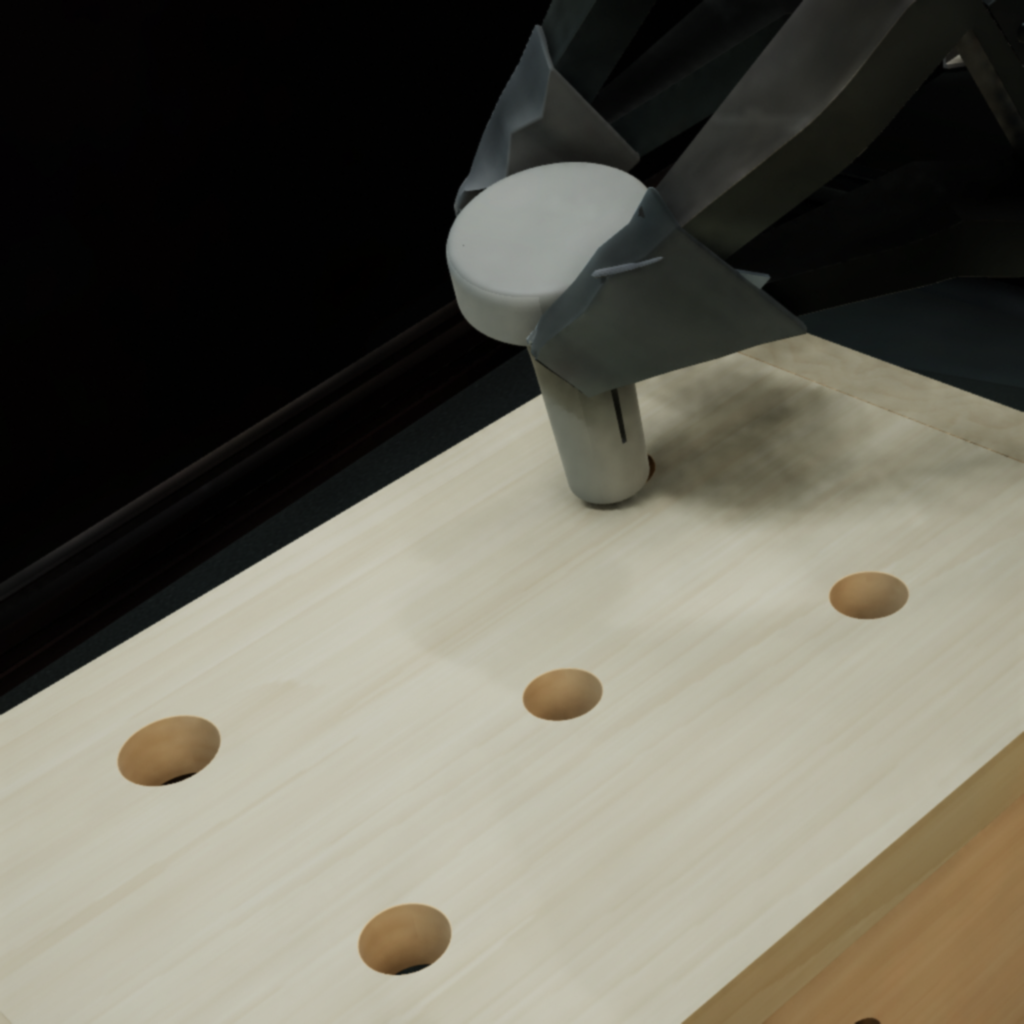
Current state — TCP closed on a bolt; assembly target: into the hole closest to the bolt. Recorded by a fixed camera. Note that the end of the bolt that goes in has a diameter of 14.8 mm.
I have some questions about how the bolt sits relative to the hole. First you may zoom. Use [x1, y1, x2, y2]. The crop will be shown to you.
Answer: [300, 200, 740, 640]
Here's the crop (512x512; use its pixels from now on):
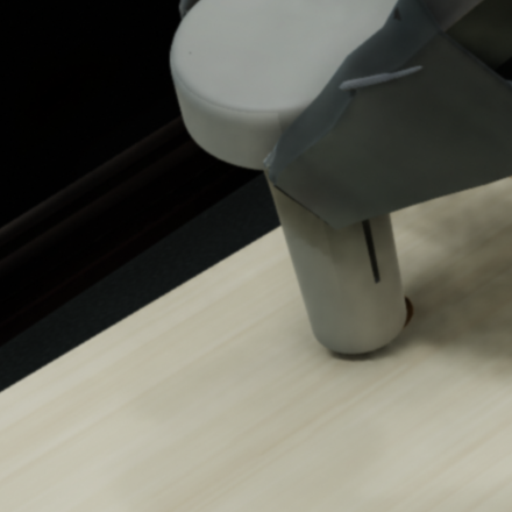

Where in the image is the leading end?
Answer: [359, 320]

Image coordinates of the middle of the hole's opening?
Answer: [361, 315]

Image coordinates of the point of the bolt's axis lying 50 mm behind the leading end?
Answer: [298, 58]

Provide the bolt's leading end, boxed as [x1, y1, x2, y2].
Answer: [311, 286, 407, 355]

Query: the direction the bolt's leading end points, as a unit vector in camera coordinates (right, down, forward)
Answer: [0.20, 0.69, 0.70]

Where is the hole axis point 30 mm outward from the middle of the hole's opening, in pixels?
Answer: [337, 143]

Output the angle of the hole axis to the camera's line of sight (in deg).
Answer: 57°

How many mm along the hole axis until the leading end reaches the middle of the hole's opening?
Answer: 3.1 mm

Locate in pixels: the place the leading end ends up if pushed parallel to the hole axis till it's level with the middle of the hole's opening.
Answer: [361, 337]

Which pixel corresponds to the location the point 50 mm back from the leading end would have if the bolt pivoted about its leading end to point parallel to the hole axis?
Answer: [315, 17]

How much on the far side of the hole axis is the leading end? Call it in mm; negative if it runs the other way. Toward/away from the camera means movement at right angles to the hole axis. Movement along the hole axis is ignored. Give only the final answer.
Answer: -6.0

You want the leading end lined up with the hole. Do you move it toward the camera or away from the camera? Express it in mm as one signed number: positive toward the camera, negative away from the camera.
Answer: -6.0

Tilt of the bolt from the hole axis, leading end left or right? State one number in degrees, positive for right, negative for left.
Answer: 3

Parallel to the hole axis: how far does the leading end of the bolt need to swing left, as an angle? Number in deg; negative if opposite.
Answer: 3

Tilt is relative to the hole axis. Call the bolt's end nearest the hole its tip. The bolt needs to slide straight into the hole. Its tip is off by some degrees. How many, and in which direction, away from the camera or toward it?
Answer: 11 degrees, away from the camera.
